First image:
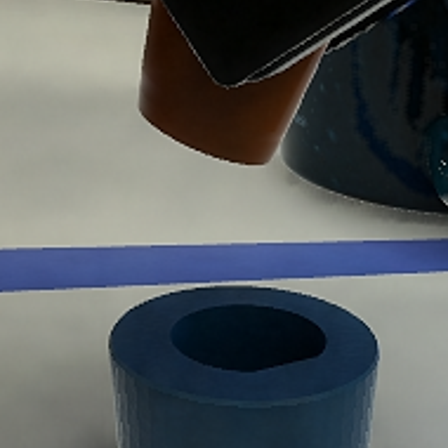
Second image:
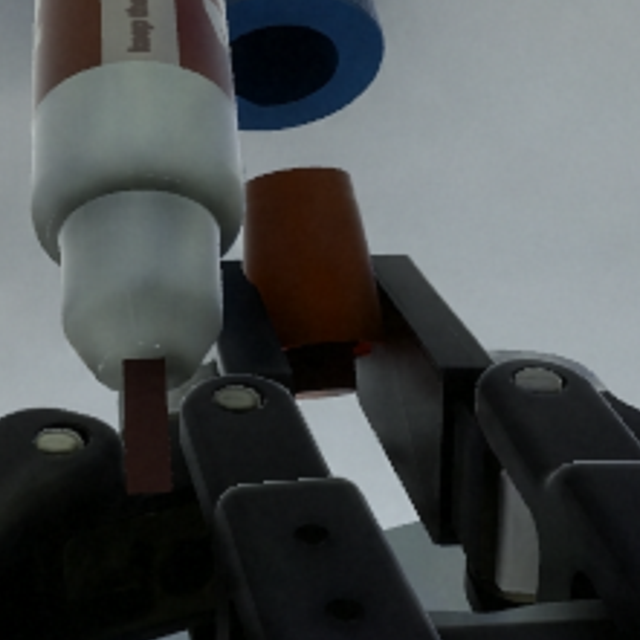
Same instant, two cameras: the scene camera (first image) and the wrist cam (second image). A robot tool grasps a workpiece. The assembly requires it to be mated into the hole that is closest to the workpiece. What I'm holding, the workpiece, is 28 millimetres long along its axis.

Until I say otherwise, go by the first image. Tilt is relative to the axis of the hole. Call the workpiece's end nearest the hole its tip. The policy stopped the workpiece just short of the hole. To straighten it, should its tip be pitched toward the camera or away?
Its tip should be pitched toward the camera.
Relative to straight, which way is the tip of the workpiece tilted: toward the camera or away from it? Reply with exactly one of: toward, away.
away
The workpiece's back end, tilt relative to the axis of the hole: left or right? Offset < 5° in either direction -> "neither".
Right
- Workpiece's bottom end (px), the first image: (207, 131)
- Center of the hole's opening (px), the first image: (250, 335)
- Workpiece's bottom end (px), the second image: (296, 182)
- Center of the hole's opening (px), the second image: (275, 67)
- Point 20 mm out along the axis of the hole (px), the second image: (294, 176)
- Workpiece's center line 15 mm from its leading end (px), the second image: (309, 292)
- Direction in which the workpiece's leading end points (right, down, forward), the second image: [-0.07, -0.94, 0.32]
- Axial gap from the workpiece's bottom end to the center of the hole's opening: 24.3 mm
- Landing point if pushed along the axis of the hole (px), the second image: (273, 46)
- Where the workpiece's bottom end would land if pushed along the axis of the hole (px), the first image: (210, 331)
